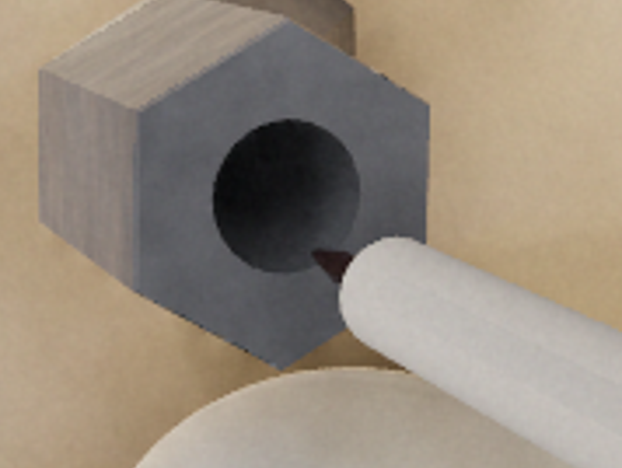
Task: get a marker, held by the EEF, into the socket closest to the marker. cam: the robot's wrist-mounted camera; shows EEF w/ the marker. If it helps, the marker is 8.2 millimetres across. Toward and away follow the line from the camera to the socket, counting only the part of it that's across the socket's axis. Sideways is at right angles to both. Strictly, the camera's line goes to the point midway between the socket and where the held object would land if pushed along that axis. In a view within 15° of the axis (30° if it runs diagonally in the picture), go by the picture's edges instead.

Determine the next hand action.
Shift the marker 0.3 cm toward the top of the picture and 0.2 cm nearer to the camera. Then guide it straight in.
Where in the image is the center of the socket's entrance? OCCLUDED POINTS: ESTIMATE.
[287, 196]
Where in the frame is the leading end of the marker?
[316, 254]
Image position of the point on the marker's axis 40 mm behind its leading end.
[543, 370]
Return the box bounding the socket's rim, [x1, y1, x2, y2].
[212, 119, 360, 274]
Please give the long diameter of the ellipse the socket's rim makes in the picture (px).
157 px
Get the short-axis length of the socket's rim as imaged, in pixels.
145 px
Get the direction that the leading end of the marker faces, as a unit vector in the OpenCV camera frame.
[-0.37, -0.12, 0.92]
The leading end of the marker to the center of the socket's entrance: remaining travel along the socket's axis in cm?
0.6 cm
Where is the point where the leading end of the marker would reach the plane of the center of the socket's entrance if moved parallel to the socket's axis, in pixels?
[293, 241]
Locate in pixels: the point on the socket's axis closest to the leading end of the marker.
[310, 207]
